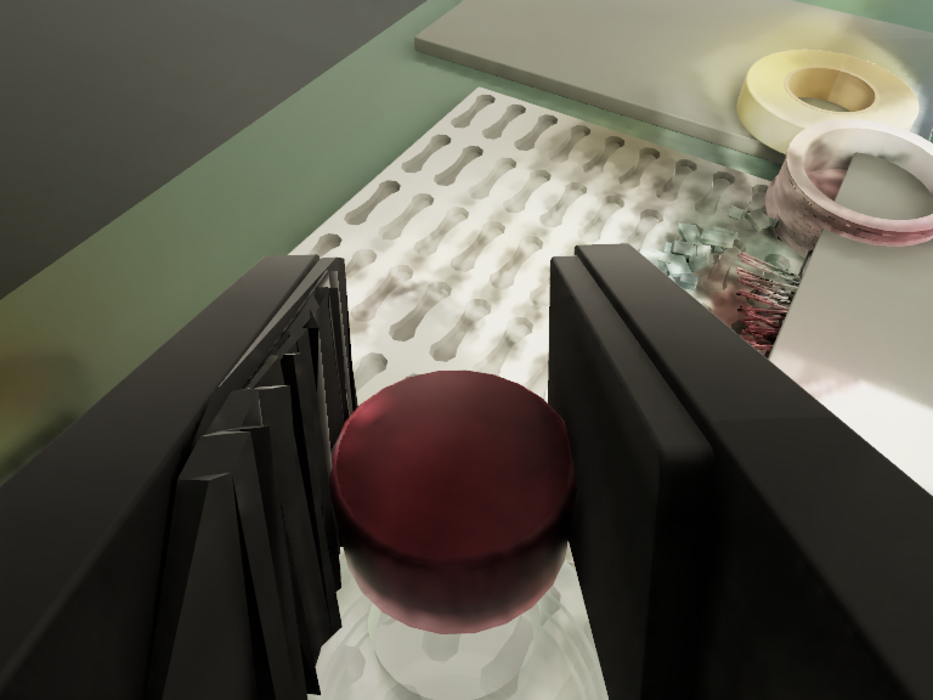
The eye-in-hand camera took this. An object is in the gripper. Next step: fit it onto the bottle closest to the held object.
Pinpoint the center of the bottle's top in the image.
(453, 606)
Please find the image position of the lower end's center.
(456, 528)
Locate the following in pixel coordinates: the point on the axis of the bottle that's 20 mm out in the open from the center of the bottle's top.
(451, 540)
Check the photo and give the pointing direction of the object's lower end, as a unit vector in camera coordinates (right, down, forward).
[0.01, 0.73, 0.69]
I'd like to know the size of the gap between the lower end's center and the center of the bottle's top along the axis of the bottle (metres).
0.014
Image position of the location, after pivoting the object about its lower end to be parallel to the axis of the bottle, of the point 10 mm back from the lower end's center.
(455, 487)
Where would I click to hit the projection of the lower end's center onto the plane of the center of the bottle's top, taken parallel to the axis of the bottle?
(457, 575)
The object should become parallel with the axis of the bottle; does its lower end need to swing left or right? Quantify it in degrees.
0 deg
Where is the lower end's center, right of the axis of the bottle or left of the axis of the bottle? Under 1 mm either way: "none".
none
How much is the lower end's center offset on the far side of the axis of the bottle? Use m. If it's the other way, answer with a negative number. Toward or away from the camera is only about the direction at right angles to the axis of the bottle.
+0.004
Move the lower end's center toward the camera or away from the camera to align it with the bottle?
Toward
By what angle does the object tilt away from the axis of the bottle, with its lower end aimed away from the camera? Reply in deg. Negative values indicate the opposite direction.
-7
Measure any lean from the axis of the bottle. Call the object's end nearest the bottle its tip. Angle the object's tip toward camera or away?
away
